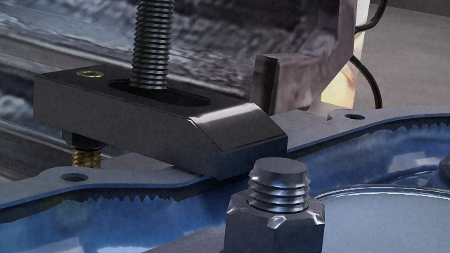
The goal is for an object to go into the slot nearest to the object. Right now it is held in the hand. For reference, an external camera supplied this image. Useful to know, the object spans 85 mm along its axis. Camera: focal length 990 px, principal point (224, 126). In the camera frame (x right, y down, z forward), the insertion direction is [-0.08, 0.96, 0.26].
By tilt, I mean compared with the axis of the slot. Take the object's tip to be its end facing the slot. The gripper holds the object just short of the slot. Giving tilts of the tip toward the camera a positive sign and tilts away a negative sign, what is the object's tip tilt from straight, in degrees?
+9°
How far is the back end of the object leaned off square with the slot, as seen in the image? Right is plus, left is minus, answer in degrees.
2°
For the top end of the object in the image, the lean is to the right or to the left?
right
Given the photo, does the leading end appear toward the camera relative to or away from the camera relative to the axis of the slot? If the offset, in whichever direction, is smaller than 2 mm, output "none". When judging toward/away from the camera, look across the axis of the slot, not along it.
none
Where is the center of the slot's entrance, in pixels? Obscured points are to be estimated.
(156, 92)
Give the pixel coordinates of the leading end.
(148, 86)
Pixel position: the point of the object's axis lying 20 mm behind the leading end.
(152, 36)
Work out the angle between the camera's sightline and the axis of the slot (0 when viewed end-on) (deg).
76
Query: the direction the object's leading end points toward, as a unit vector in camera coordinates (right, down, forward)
[-0.10, 0.99, 0.12]
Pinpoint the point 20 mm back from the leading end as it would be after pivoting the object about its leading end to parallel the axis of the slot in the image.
(151, 36)
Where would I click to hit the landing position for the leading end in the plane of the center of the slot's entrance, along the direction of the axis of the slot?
(147, 91)
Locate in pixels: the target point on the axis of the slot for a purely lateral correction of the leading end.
(157, 87)
